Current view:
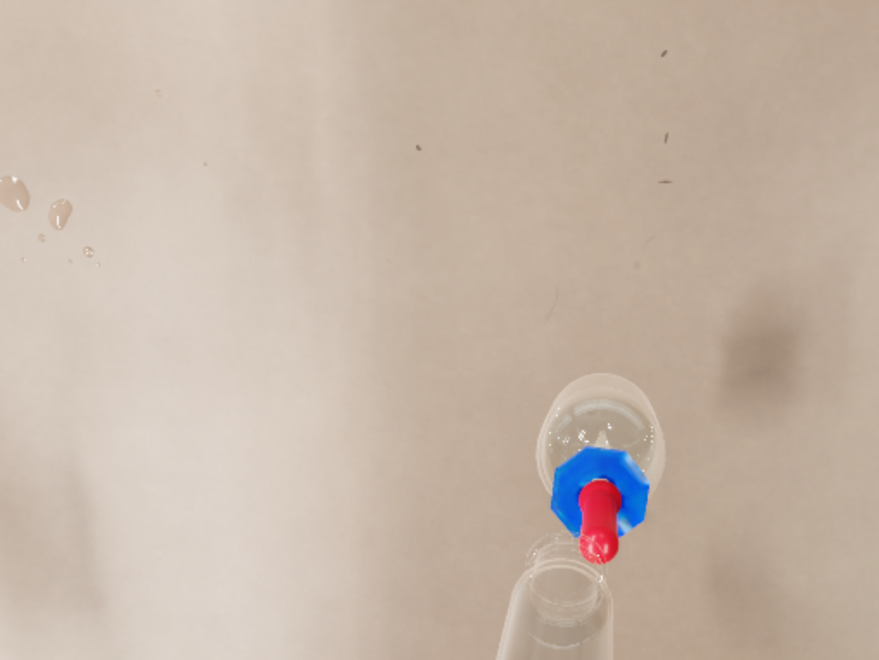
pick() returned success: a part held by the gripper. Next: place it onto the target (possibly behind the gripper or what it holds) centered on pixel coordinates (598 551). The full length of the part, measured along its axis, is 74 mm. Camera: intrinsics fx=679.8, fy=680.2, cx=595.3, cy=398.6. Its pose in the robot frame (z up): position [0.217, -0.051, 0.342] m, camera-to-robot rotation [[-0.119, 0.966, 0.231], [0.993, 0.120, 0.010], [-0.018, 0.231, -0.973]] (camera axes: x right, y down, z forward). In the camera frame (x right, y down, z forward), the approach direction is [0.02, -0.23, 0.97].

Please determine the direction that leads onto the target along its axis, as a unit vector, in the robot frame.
[0.00, 0.00, -1.00]

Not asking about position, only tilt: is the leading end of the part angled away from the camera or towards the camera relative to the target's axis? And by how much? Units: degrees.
6° towards

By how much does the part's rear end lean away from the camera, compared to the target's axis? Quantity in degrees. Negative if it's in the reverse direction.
+6

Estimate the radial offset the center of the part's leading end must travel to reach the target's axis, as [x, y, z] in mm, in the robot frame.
[2.3, 9.4, 0.0]

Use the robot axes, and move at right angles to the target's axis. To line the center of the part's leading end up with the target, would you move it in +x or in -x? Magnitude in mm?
2.3 mm +x

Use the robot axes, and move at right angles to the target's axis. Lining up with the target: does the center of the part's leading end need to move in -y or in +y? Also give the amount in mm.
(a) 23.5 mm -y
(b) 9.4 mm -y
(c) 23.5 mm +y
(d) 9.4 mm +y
d

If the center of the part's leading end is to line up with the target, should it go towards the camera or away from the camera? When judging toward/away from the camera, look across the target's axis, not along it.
away
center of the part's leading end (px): (566, 565)
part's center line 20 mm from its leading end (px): (561, 608)
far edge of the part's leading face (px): (564, 599)
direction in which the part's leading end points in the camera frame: [0.03, -0.32, 0.95]
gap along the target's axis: 16.0 mm
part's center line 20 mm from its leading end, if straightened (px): (562, 601)
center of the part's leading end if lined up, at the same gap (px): (598, 576)
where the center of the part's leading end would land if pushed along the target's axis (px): (569, 541)
